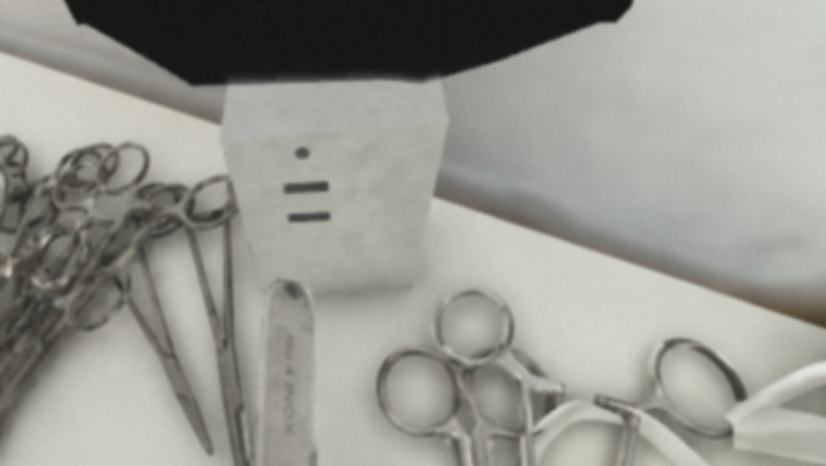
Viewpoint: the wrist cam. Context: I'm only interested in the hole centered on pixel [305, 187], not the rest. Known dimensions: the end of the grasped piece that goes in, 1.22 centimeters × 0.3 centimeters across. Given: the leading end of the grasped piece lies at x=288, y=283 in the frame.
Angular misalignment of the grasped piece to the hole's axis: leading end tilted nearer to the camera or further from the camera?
Further

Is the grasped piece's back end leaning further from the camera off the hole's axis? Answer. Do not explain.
No

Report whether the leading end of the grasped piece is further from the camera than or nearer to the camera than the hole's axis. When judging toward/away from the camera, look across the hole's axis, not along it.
Nearer

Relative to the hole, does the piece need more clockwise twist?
No.

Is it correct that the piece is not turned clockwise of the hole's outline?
No

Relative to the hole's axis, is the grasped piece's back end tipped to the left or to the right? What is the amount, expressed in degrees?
Right, 0.9 deg

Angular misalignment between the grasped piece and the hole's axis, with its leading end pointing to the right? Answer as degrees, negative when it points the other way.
-0.9
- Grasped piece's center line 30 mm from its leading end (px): x=286, y=398
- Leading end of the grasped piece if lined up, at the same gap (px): x=303, y=289
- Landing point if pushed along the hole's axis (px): x=292, y=181
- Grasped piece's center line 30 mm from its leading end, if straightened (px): x=284, y=402
